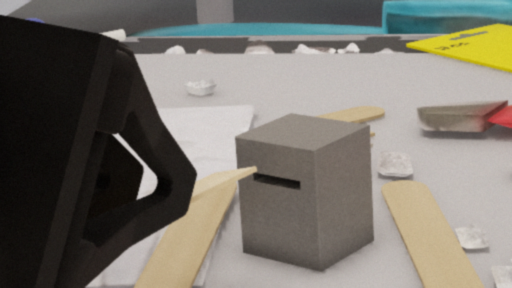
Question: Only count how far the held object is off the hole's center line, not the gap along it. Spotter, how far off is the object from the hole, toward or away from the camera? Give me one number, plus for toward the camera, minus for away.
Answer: +6 mm
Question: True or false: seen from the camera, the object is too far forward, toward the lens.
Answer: True
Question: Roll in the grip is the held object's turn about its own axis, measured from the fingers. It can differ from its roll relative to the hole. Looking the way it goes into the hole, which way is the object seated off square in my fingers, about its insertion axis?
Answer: Counterclockwise
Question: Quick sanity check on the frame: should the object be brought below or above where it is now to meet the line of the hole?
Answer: Below
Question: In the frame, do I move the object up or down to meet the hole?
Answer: down
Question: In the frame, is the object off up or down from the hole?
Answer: up
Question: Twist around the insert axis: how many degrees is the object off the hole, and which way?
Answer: 16°, counterclockwise
